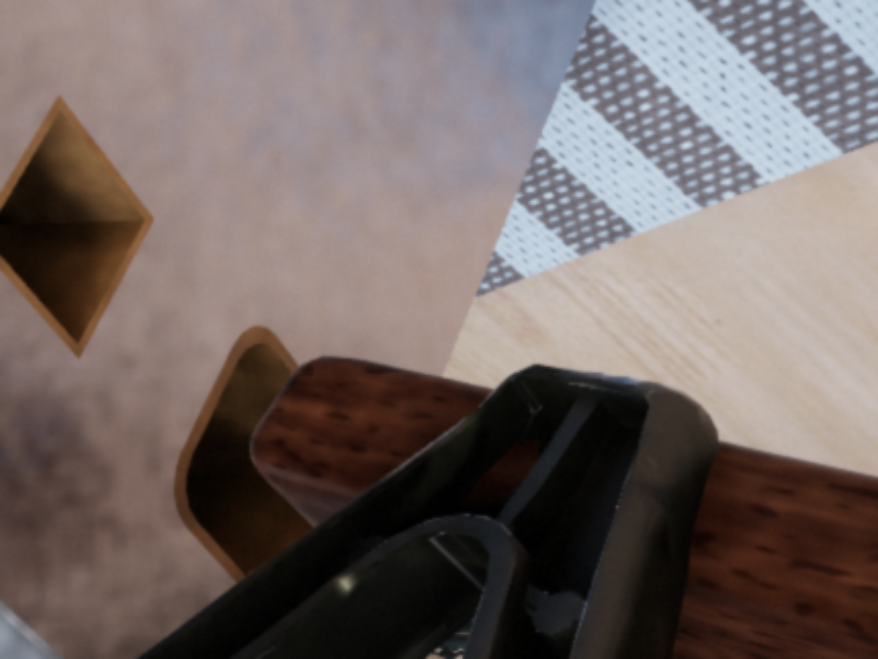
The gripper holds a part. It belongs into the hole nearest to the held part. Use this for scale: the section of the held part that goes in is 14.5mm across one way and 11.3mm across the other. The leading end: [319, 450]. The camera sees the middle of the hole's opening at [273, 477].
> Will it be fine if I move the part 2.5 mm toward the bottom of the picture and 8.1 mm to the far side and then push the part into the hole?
No. Swing the part's back end 8° toward the top of the picture and 15° to the far side, pivoting on its leading end. Then make that move, and slide it straight in.
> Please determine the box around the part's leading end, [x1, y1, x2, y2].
[240, 355, 393, 541]
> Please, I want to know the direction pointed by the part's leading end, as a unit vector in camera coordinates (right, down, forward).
[-0.61, -0.13, 0.78]
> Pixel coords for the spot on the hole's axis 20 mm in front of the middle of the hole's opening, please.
[481, 494]
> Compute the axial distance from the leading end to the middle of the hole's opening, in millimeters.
10.1
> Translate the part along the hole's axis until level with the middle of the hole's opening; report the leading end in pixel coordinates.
[216, 443]
